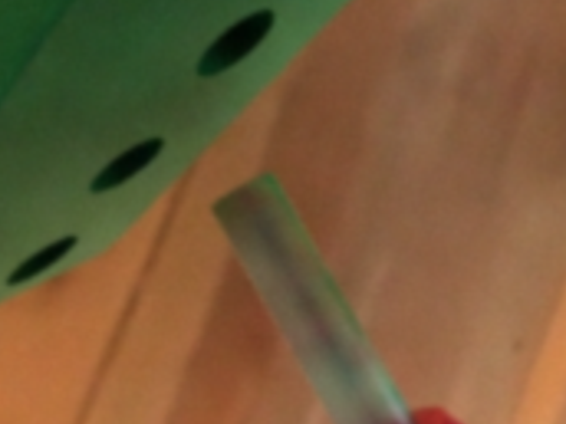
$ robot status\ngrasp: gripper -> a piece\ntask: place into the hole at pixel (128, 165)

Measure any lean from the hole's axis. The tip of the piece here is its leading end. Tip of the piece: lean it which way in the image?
Left
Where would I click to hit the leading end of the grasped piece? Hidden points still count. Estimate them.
[241, 189]
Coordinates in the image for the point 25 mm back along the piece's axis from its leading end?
[358, 394]
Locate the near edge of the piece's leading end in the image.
[240, 185]
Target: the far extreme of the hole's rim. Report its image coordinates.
[136, 172]
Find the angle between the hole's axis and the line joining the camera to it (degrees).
74 deg
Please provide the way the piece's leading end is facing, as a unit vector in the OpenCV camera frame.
[-0.50, -0.86, 0.06]
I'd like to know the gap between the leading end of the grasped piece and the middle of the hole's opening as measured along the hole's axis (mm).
9.7 mm
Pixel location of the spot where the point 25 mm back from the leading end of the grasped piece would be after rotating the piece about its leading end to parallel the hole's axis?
[389, 372]
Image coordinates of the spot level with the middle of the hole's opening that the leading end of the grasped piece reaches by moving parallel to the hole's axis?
[185, 121]
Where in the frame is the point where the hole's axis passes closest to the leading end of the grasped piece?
[183, 235]
